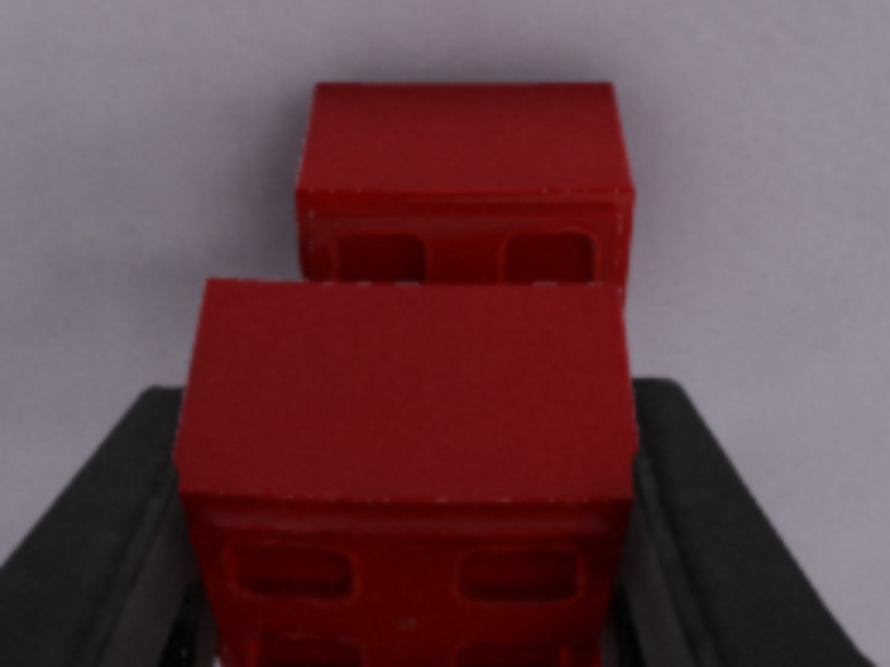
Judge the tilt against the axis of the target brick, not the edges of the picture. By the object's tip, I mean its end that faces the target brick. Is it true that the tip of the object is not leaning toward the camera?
No

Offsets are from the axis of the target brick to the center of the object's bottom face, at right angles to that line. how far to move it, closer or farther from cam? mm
farther, 7.2 mm

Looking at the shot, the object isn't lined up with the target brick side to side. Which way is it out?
Left
